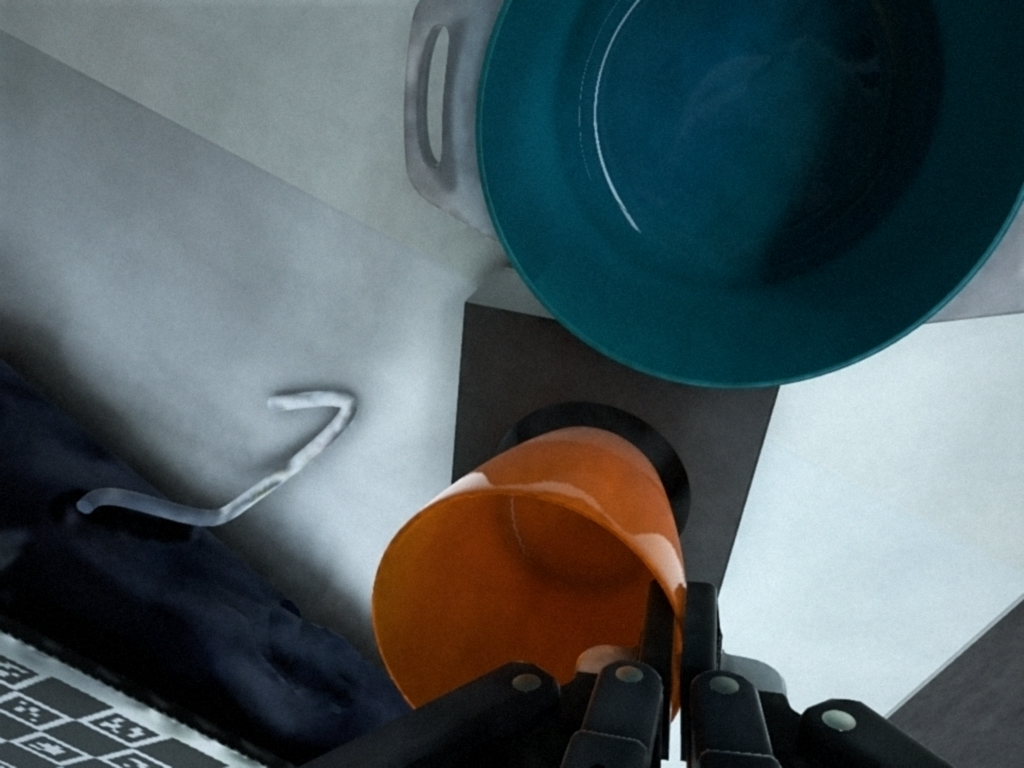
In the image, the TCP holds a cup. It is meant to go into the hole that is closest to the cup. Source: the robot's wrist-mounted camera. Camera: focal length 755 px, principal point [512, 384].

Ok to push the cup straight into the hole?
No. Tilt the cup's rear end 3° right and 7° to the far side, pivoting on its leading end. Then guide it straight in.
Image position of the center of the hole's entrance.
[587, 491]
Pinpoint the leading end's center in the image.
[586, 499]
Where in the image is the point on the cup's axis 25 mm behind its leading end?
[570, 534]
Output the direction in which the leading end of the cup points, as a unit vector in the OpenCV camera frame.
[0.29, -0.28, 0.91]
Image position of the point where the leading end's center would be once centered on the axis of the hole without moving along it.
[585, 498]
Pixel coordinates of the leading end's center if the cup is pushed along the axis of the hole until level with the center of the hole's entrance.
[589, 492]
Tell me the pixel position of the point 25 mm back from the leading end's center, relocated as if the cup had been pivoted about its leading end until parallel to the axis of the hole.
[571, 544]
